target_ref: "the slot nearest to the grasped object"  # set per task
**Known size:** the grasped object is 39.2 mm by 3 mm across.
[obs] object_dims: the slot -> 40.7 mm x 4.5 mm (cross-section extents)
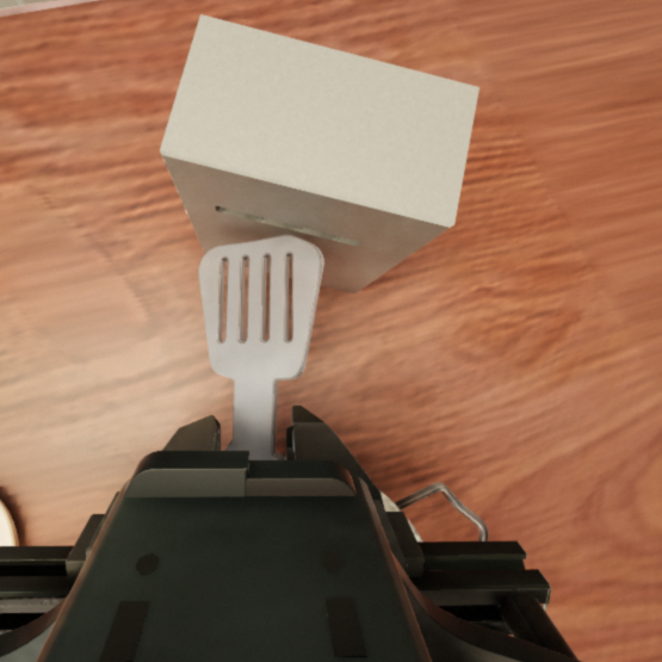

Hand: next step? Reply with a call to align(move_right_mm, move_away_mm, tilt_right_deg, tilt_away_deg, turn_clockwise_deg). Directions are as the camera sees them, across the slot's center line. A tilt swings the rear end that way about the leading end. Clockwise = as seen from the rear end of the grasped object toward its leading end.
align(7.3, -8.6, -12, 0, 26)
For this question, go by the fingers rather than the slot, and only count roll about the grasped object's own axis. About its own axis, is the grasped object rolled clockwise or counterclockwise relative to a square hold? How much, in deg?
counterclockwise, 25 degrees
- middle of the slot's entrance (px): (288, 226)
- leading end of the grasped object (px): (258, 238)
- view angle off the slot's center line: 71 degrees
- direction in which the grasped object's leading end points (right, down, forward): [0.02, -0.99, 0.13]
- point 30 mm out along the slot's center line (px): (262, 333)
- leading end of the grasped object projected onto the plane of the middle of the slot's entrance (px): (260, 229)
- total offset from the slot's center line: 11.3 mm
